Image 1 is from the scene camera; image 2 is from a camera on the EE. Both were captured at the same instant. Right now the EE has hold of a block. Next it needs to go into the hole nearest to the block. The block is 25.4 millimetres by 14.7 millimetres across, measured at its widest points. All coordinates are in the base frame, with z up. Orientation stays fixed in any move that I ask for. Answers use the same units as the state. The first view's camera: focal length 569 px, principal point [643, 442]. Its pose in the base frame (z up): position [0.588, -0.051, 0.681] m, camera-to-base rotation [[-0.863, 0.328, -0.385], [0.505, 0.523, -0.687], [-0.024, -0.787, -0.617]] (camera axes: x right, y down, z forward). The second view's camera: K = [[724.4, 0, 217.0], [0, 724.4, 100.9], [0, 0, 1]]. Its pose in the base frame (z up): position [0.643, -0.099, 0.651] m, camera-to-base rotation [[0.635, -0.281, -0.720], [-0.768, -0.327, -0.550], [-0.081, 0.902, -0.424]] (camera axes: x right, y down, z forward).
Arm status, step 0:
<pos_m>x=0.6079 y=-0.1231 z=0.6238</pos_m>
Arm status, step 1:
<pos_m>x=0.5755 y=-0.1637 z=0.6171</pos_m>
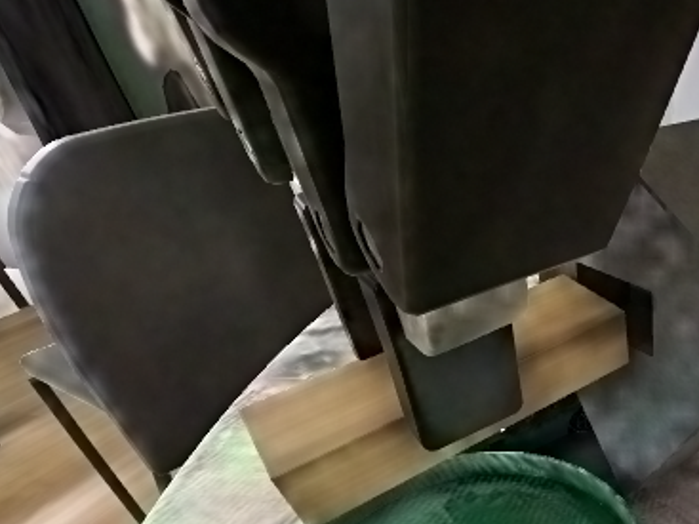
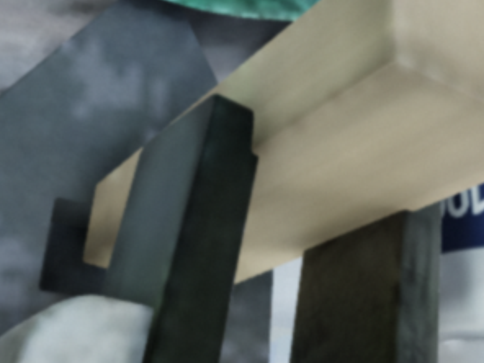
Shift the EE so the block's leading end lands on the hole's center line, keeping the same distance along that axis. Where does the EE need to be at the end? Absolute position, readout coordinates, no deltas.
x=0.5743 y=-0.1586 z=0.6206
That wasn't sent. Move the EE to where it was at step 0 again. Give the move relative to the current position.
x=0.0324 y=0.0406 z=0.0067
